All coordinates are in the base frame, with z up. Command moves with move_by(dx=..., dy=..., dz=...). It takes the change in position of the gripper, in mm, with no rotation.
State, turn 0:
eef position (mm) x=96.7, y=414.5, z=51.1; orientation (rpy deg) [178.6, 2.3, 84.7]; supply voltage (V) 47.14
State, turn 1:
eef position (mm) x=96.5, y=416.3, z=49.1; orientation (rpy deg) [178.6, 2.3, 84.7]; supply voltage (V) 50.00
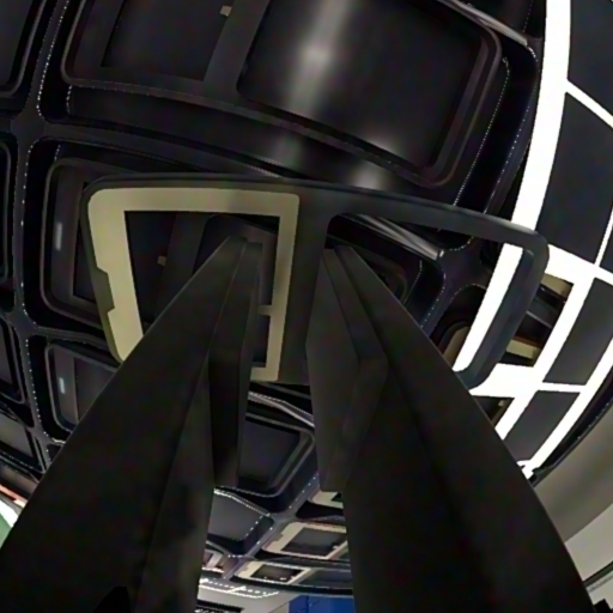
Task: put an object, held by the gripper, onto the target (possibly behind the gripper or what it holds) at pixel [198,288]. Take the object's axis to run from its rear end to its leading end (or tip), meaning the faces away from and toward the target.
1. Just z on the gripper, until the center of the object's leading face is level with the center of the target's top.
move_by(dx=0.0, dy=0.0, dz=-10.9)
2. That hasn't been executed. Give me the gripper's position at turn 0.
x=96.7, y=414.5, z=51.1
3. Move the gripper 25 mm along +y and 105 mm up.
move_by(dx=0.0, dy=25.0, dz=105.0)
